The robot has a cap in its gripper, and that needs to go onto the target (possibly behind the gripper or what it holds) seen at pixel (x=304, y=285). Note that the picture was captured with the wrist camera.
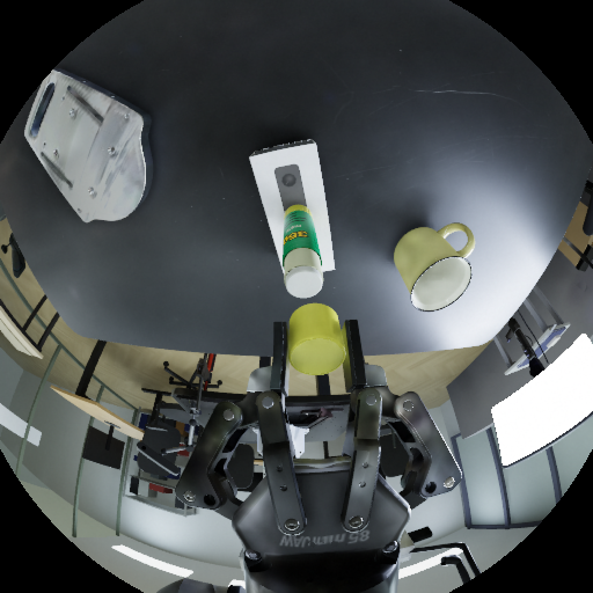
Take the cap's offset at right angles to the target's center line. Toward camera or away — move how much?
8.1 mm toward the camera.
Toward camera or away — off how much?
8.1 mm away from the camera.
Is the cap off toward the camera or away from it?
away
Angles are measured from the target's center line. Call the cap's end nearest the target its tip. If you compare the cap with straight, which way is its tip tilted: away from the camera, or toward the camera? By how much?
Away from the camera, 13 degrees
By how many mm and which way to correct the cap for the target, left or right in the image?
3.8 mm left
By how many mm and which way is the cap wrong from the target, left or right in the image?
3.8 mm right
